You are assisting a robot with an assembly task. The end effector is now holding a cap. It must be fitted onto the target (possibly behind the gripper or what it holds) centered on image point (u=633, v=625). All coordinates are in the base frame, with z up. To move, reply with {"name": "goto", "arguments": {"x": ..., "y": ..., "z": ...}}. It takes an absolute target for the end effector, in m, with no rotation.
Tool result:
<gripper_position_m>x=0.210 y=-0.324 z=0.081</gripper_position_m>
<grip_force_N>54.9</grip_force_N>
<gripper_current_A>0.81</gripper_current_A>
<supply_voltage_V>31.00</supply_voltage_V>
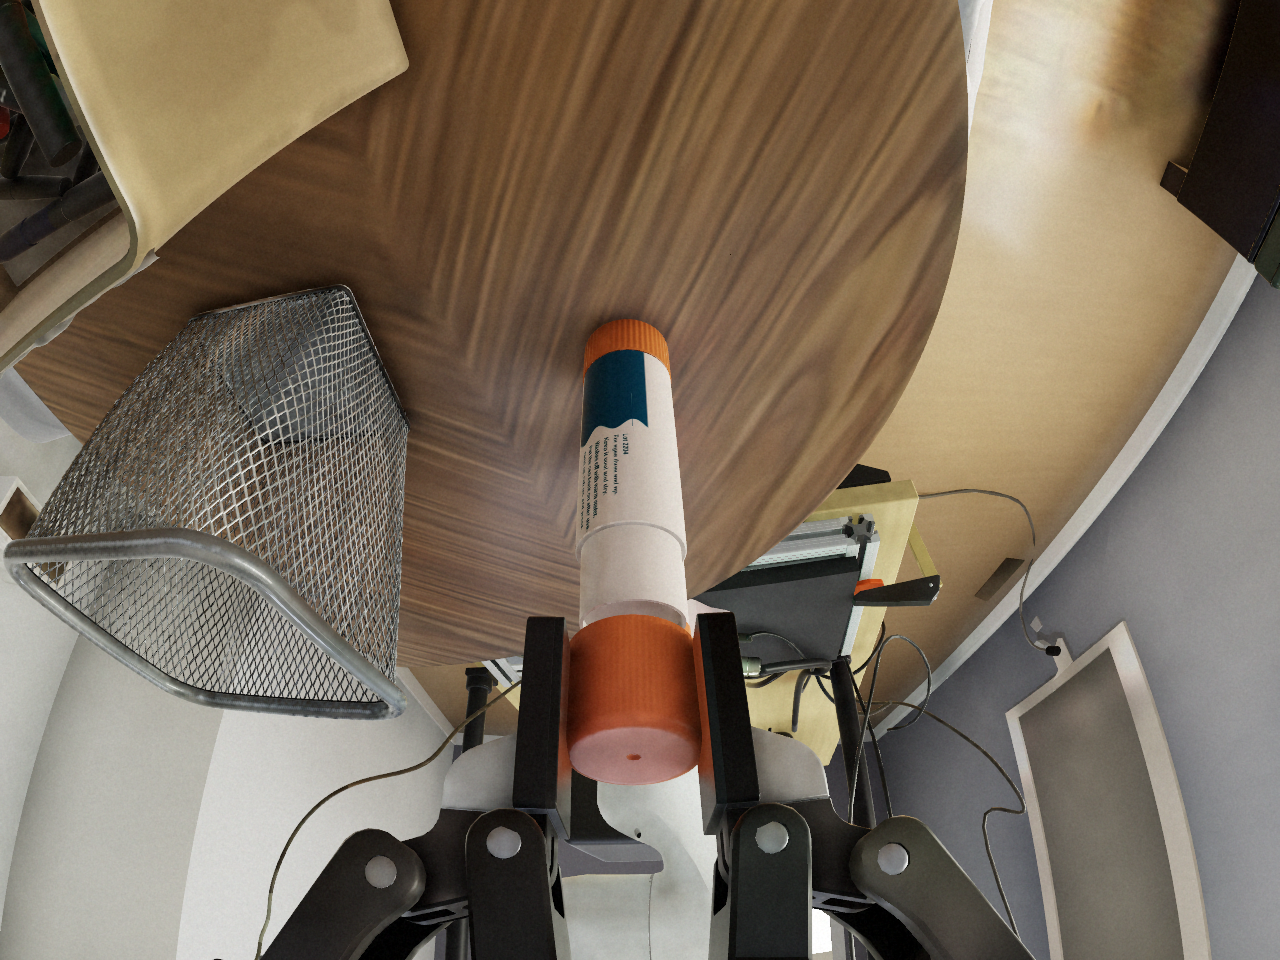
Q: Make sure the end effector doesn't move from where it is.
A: {"name": "goto", "arguments": {"x": 0.210, "y": -0.324, "z": 0.081}}

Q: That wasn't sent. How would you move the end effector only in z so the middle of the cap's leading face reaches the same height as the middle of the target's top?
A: {"name": "goto", "arguments": {"x": 0.210, "y": -0.324, "z": 0.072}}
